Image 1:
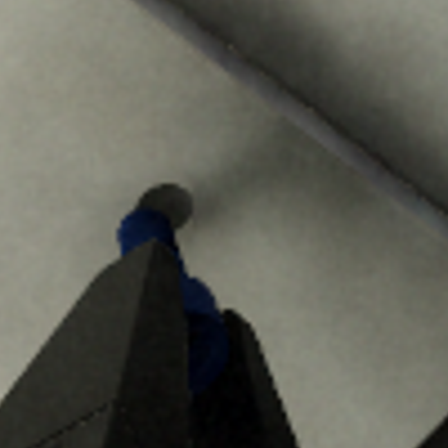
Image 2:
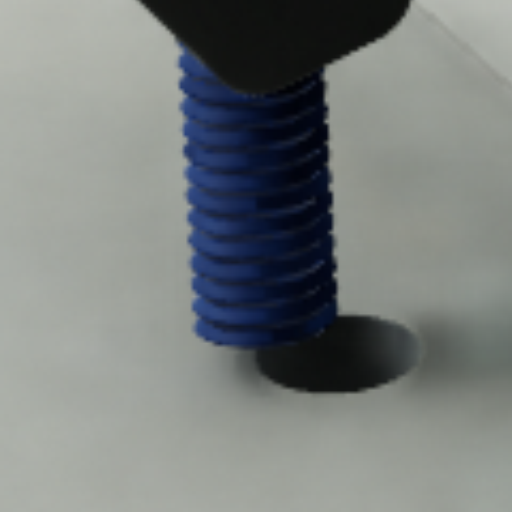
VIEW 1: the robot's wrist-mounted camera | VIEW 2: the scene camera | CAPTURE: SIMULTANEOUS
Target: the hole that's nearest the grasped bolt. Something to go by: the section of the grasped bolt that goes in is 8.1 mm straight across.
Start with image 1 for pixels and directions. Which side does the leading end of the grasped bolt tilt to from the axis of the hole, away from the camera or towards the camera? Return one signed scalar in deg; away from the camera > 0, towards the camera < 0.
+6
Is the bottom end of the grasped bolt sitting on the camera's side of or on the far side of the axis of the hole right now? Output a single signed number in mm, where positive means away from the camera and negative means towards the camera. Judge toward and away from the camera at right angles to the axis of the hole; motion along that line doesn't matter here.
0
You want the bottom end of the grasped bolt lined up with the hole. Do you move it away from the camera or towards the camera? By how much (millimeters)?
0 mm
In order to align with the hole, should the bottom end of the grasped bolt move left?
No
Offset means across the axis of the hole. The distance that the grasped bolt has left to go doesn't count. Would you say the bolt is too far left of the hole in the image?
Yes
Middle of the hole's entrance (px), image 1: (164, 210)
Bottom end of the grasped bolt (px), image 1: (143, 229)
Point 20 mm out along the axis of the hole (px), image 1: (196, 301)
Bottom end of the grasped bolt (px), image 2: (266, 322)
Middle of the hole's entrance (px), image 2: (339, 352)
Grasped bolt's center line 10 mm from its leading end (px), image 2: (256, 152)
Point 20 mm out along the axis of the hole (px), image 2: (316, 27)
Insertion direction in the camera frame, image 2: [0.06, 0.89, 0.45]
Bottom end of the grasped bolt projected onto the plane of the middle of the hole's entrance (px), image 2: (268, 355)
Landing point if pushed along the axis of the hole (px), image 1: (140, 221)
